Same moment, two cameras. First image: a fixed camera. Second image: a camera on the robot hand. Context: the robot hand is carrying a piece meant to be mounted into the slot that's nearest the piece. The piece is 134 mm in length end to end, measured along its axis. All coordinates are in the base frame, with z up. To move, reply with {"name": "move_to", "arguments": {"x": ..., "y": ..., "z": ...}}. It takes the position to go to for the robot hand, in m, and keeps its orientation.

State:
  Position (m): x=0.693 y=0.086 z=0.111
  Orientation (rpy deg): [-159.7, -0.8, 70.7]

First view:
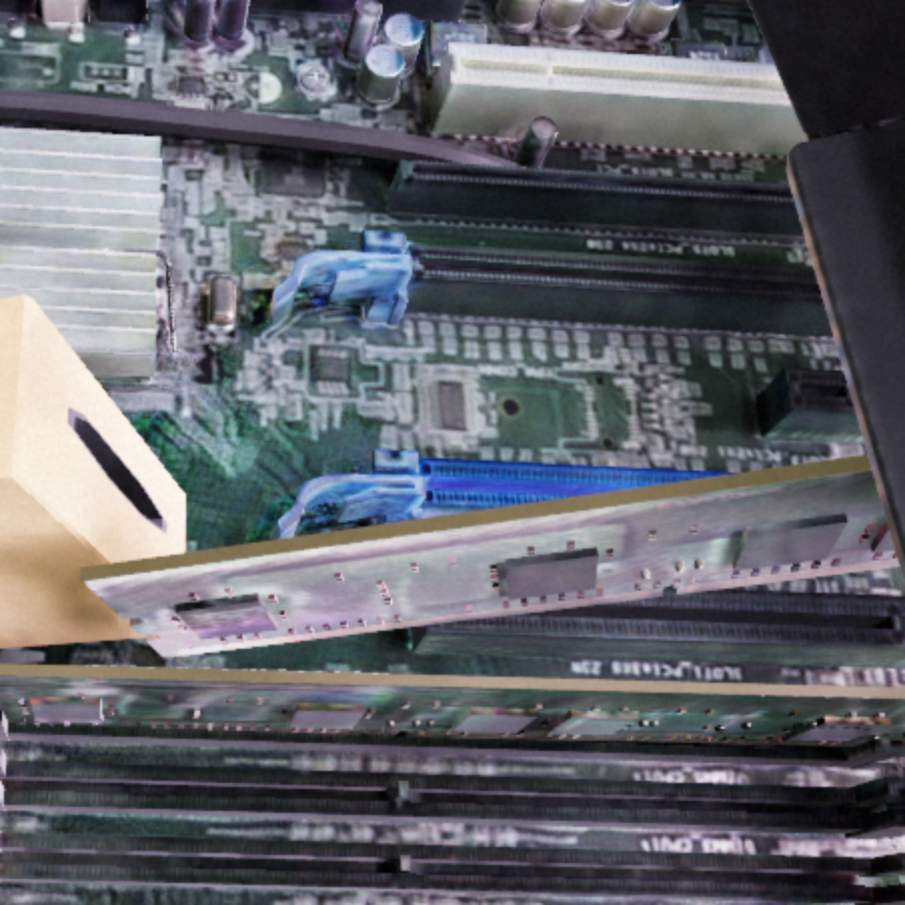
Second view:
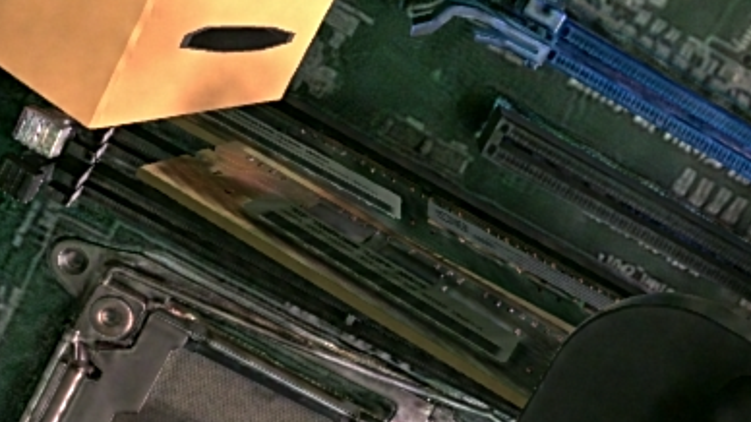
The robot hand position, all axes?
x=0.693 y=0.086 z=0.111
